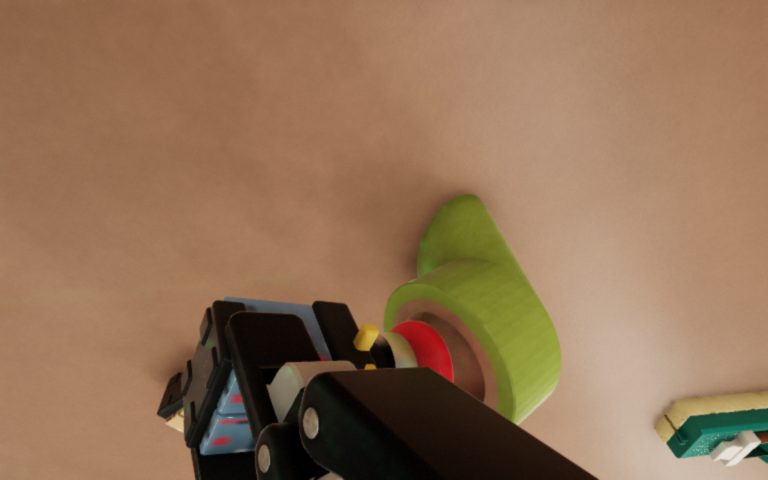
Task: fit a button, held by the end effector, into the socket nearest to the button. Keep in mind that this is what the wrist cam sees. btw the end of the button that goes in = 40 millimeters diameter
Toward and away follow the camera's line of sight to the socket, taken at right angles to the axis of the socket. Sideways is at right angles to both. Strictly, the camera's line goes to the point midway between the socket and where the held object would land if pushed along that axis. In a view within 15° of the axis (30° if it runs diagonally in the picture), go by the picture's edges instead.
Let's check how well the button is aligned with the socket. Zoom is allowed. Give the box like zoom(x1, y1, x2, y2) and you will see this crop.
zoom(160, 80, 560, 480)
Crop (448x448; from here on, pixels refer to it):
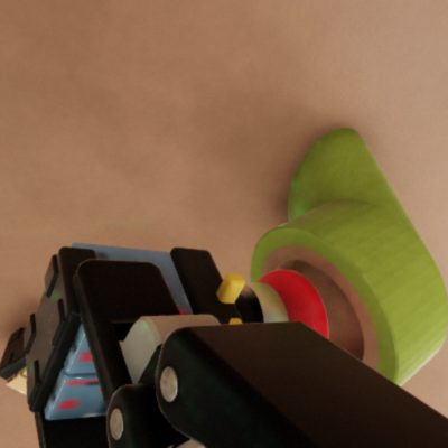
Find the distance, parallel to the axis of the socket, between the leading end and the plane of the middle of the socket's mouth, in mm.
9.3 mm
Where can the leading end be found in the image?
[293, 330]
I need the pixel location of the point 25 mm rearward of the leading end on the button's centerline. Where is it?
[231, 329]
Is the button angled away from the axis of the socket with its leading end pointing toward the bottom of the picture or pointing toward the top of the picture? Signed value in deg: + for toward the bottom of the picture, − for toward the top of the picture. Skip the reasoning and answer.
24
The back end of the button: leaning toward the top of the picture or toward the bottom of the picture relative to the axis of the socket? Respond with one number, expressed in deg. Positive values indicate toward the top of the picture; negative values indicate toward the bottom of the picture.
24
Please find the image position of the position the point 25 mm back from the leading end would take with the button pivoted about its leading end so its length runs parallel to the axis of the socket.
[236, 368]
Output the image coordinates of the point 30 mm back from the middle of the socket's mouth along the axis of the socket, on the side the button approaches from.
[248, 361]
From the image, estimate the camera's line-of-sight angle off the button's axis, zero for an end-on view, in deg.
50
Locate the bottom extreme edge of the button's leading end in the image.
[308, 387]
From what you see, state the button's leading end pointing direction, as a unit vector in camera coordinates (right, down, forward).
[0.82, 0.17, 0.55]
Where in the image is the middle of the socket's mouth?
[313, 318]
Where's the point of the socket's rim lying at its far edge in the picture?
[285, 336]
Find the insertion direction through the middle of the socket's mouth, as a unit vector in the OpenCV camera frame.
[0.75, -0.29, 0.59]
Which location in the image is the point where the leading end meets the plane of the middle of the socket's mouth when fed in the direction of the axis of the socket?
[312, 318]
